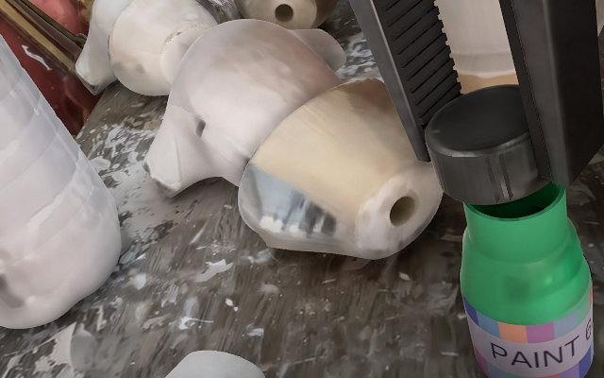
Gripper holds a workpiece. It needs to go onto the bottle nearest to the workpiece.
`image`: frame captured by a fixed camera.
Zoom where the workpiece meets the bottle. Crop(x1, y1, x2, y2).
crop(364, 60, 604, 300)
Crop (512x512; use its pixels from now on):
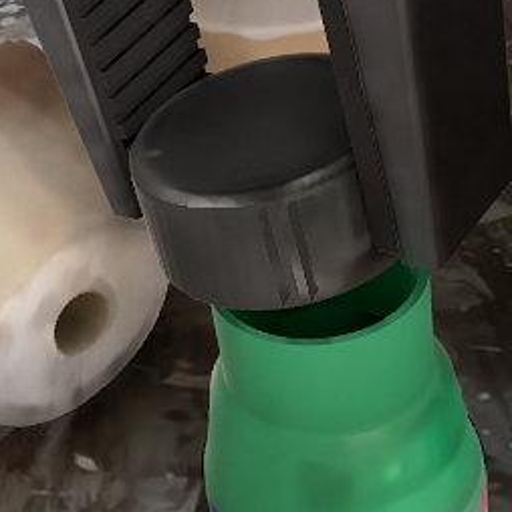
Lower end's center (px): x=286, y=226
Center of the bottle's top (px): x=314, y=272
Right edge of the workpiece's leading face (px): x=425, y=197
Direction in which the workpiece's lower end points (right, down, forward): [0.38, 0.77, 0.51]
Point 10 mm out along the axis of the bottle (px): x=307, y=214
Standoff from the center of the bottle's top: 3 mm
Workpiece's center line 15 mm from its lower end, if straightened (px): x=274, y=137
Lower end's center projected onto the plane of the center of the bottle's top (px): x=288, y=241
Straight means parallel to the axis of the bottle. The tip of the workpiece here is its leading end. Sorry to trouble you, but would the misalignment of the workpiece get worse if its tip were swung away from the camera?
No
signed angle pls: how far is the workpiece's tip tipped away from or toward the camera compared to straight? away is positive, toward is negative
-3.3°
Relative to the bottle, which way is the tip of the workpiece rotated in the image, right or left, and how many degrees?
Right, 5.5 degrees
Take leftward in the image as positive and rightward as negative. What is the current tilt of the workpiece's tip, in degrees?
-5.5°
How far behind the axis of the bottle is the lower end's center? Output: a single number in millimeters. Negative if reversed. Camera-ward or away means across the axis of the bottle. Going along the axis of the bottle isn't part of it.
7
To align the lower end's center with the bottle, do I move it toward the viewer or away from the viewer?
Toward
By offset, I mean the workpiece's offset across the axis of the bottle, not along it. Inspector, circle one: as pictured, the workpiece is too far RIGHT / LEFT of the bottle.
Left
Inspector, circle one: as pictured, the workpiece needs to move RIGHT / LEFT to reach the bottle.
Right
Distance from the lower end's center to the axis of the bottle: 8 mm
